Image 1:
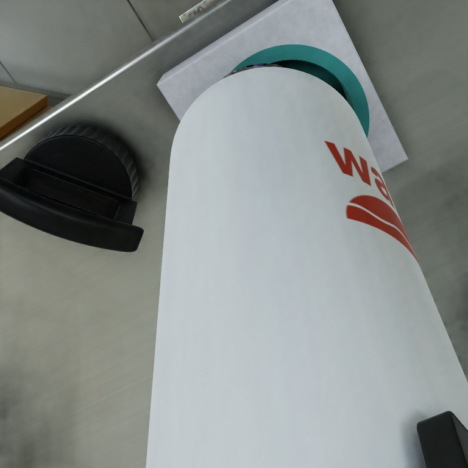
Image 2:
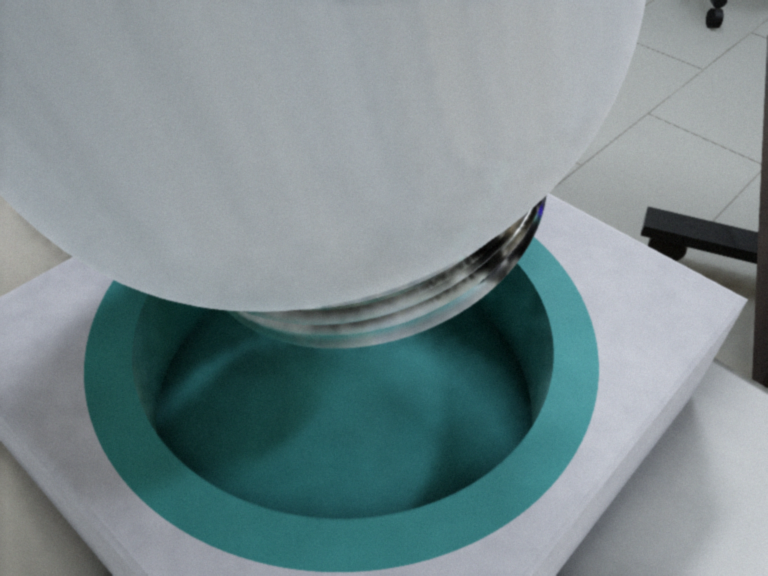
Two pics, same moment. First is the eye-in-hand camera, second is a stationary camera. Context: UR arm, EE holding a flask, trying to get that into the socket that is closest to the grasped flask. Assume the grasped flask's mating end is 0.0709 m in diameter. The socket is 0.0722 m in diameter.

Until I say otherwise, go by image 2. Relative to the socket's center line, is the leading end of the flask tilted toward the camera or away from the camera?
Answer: Away
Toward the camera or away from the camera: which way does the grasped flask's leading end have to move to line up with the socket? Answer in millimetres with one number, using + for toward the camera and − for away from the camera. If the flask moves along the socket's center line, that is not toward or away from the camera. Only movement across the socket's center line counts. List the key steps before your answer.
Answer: Image 2: leading end at (366, 199), socket at (345, 324)
Image 1: leading end at (261, 120), socket at (289, 128)
Let g be the gap along the axis, d the offset away from image 2's camera, and s the offset to the right in image 2
s ≈ 3.4 mm
In image 2 it looks 22.1 mm out along the axis: 0.65 g + 0.76 d - 0.02 s = 22.1
In image 1 it looks -8.8 mm out along the axis: 0.28 g - 0.56 d - 0.78 s = -8.8
Solving: g = 13.4 mm, d = 17.7 mm
Final answer: 17.7
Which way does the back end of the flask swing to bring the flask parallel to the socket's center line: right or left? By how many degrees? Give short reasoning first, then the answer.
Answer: Leading end at (366, 199)
30 mm back along its center line: (316, 61)
If it were straight, that would be at (369, 42)
The difference has a component of 52.6 px left
At about 6.81 px/mm, that's 52.6 / 6.81 = 7.7 mm
Its back end leans asin(7.7 / 30) = 15° that way, so its leading end points right
Final answer: Right, 15°
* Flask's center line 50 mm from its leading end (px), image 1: (270, 177)
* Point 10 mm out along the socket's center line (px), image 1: (290, 133)
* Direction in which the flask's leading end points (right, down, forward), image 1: [-0.04, -0.67, 0.74]
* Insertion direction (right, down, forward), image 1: [0.00, -0.44, 0.90]
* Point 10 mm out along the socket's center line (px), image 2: (345, 284)
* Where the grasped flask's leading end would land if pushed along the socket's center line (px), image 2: (365, 254)
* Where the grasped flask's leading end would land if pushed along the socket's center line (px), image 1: (260, 113)
